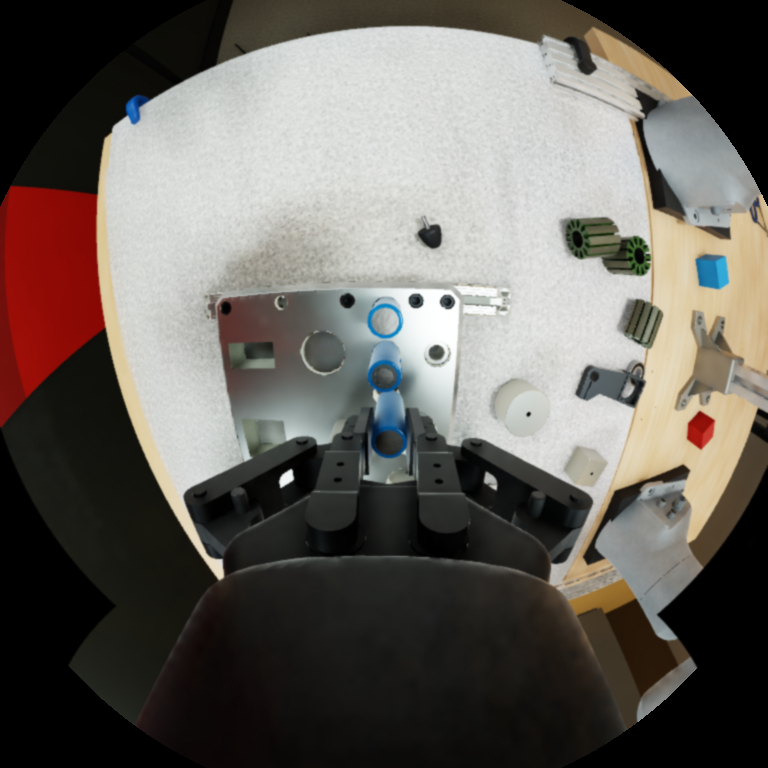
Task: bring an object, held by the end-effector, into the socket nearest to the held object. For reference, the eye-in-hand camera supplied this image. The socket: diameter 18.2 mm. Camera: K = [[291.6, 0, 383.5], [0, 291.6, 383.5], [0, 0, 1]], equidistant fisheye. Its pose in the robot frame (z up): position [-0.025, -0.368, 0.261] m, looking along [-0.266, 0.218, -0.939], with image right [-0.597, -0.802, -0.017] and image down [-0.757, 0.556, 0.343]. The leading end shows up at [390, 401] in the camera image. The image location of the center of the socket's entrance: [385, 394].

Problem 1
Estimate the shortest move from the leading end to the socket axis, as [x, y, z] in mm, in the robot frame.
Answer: [4.0, 0.7, 0.0]

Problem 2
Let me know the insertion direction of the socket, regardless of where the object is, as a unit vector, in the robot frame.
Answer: [0.00, 0.00, -1.00]

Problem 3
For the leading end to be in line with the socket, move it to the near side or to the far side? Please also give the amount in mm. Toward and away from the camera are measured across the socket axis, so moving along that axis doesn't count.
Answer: near side, 2.8 mm

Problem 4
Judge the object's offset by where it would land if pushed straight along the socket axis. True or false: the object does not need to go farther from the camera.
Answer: True

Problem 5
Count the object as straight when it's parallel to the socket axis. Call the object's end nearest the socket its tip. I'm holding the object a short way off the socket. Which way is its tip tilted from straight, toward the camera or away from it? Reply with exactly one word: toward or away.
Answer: away

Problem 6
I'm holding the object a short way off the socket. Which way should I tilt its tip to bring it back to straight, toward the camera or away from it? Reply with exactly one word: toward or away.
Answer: toward

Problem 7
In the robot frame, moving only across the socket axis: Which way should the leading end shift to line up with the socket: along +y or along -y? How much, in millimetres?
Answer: +y, 0.7 mm
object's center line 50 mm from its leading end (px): [389, 431]
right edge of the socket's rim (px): [398, 394]
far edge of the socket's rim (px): [385, 406]
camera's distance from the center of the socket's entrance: 20.9 cm
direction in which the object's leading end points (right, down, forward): [0.03, -0.26, 0.96]
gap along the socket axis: 6.8 mm
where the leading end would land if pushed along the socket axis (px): [390, 398]
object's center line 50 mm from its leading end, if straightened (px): [390, 438]
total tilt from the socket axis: 5.0 degrees
